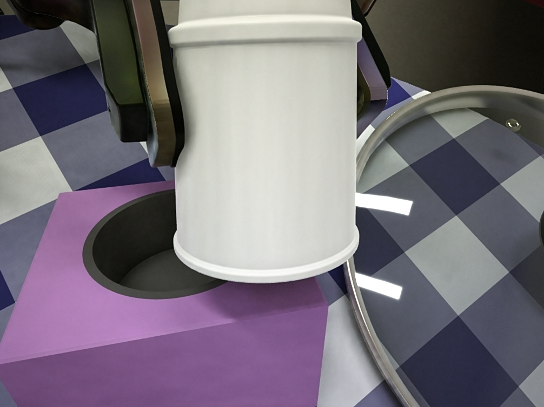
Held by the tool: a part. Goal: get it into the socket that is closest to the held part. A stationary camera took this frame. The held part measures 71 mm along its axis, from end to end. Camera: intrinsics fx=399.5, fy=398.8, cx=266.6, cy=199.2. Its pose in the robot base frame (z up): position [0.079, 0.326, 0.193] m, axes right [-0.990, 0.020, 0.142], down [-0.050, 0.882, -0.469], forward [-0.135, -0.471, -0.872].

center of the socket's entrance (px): [177, 233]
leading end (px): [266, 236]
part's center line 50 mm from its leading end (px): [261, 23]
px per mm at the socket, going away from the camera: 1.9
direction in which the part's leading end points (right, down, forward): [0.02, 0.94, 0.34]
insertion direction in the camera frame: [0.01, 0.83, 0.56]
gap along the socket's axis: 16.2 mm
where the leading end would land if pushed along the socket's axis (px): [267, 282]
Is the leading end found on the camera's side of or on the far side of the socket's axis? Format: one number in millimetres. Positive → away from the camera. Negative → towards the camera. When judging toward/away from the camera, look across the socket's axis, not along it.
-26.5
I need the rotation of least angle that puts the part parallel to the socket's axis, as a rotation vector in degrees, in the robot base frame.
[-14, -1, 2]
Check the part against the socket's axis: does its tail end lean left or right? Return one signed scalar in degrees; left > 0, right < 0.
-1
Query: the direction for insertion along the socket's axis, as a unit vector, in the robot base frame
[-0.12, 0.47, -0.87]
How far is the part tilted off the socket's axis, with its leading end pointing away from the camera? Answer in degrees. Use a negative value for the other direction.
-14
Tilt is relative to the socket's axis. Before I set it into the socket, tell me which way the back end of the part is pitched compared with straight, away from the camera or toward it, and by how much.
Away from the camera by 14°
